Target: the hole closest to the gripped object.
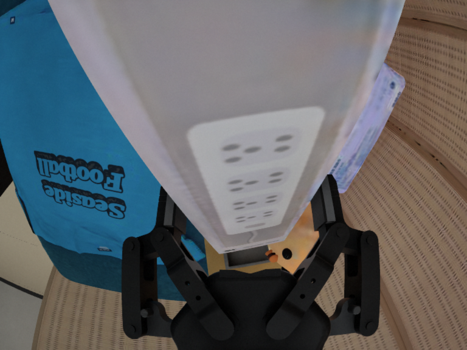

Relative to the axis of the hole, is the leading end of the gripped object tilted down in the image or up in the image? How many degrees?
down, 1°
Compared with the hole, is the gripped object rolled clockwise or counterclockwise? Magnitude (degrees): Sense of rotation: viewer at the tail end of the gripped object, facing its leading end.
counterclockwise, 1°
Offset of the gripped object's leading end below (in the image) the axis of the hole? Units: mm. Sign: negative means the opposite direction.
-3
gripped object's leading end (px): (246,222)
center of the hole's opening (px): (246,247)
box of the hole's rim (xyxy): [223, 227, 269, 266]
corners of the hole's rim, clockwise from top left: (223,234), (263,227), (269,259), (228,266)
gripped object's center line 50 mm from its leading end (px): (246,208)
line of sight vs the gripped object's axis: 17°
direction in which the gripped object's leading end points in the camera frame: [0.07, 0.49, 0.87]
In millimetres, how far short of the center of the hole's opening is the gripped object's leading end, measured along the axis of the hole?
Unclear when looking along the axis: roughly 151 to 195 mm. A look from the side would settle it.
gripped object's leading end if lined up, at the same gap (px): (246,225)
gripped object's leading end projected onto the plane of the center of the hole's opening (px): (247,245)
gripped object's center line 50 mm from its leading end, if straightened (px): (246,209)
